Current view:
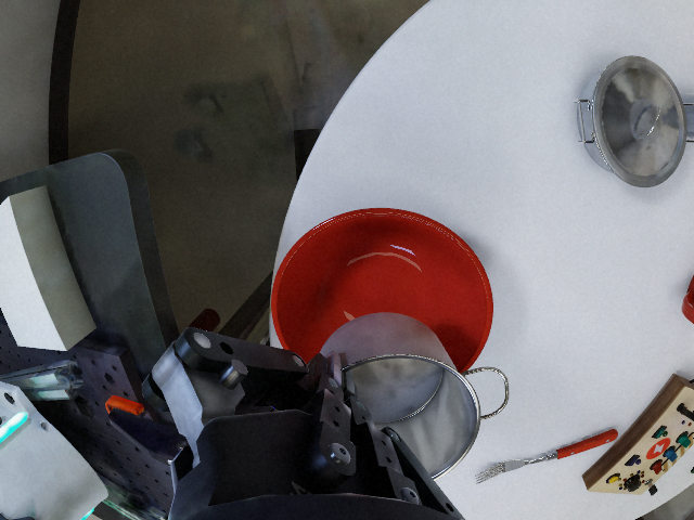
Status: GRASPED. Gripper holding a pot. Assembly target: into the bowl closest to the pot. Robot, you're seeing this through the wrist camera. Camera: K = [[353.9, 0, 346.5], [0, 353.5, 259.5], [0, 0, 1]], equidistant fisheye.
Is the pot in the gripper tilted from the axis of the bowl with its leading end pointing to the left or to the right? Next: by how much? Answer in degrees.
Left, 7°

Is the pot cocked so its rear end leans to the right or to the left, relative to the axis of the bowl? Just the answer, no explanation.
Right

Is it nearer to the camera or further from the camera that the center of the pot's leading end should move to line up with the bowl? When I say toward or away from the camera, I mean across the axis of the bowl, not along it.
Nearer

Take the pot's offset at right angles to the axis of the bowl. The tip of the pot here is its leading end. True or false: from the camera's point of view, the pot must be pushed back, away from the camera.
False

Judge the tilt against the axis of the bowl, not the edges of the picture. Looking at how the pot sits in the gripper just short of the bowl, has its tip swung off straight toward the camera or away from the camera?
Its tip has swung 10° away from the camera.

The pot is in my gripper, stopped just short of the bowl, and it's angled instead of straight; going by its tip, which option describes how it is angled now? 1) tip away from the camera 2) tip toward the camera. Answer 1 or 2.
1
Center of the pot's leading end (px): (381,372)
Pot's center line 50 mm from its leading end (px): (389,414)
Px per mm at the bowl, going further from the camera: 1.2
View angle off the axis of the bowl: 30°
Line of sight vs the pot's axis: 29°
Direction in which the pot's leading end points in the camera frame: [0.01, -0.18, 0.98]
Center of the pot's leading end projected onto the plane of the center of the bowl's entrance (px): (383,352)
